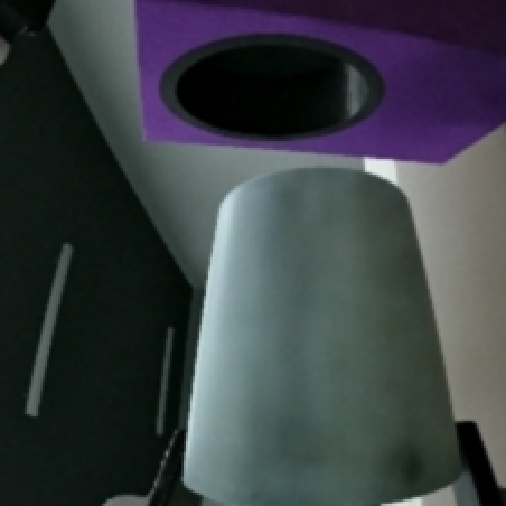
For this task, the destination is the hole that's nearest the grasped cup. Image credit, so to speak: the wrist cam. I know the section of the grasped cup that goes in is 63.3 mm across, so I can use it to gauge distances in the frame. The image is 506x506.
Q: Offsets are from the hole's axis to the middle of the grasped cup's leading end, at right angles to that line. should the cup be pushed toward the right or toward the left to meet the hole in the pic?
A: toward the left

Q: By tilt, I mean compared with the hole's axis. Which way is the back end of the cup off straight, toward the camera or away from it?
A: Toward the camera, by 6°.

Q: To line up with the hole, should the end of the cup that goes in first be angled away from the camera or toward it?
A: toward
